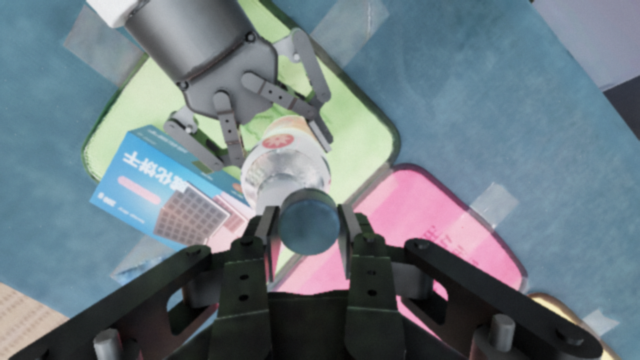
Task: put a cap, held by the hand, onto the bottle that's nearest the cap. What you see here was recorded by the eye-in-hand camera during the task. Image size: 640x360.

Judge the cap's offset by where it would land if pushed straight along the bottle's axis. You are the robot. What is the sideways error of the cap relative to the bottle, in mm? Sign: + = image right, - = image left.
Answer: +16.1 mm
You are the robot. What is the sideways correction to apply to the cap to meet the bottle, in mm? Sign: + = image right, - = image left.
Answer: -16.1 mm
